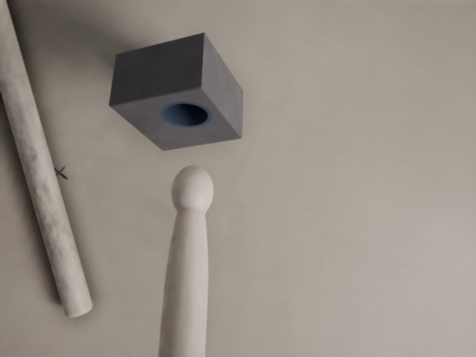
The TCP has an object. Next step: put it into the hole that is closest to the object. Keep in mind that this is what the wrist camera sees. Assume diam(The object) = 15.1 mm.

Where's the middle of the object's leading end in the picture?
[194, 166]
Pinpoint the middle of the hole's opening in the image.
[186, 115]
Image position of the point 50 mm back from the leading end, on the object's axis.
[184, 307]
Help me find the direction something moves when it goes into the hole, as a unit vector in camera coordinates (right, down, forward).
[0.02, -0.92, 0.38]
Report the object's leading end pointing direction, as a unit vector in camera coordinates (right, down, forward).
[0.03, -0.93, 0.37]
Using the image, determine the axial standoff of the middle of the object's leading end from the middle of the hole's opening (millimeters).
23 mm
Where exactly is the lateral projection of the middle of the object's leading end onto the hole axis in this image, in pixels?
[182, 169]
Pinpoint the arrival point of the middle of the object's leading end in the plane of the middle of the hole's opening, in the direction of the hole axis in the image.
[197, 111]
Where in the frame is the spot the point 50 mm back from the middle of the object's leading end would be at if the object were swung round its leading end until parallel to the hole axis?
[185, 306]
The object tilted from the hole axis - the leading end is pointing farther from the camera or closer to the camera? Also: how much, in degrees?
Closer, 1 deg
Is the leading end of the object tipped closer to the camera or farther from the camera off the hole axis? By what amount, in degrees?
Closer, 1 deg
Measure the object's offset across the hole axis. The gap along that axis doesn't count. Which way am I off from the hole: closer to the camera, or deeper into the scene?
Closer to the camera.
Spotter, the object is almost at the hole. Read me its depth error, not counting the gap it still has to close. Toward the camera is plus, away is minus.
+3 mm
